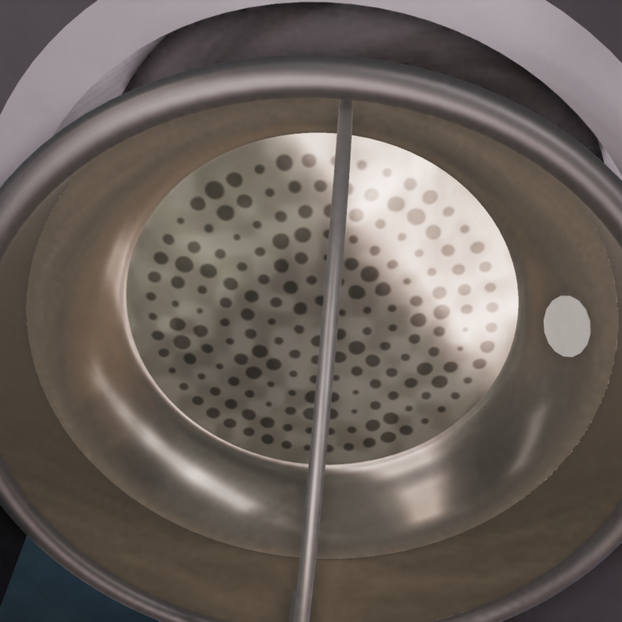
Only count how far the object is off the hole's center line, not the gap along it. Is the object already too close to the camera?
Yes

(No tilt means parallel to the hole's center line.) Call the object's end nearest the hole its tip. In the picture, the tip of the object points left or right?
left

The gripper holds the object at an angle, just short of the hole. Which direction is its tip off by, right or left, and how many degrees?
Left, 5.9 degrees

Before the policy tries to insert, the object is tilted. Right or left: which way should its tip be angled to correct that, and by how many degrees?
Right, 5.9 degrees
